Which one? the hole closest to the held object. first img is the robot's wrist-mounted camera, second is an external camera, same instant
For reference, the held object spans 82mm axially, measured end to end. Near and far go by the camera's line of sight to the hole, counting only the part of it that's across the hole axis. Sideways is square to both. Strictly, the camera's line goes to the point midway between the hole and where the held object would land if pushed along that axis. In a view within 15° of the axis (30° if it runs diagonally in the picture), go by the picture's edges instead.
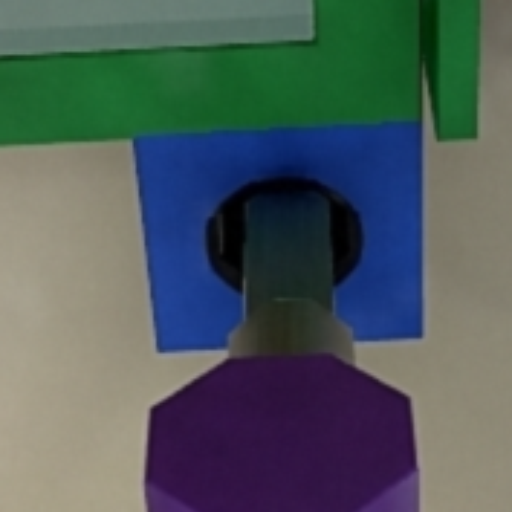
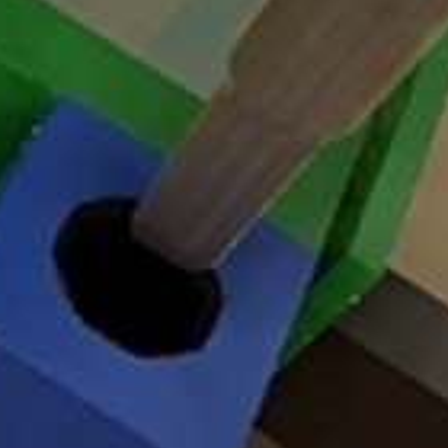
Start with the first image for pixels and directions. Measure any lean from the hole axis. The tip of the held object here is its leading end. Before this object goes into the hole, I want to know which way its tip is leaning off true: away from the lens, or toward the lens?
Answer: Away from the lens
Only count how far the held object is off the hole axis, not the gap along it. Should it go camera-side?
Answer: No.
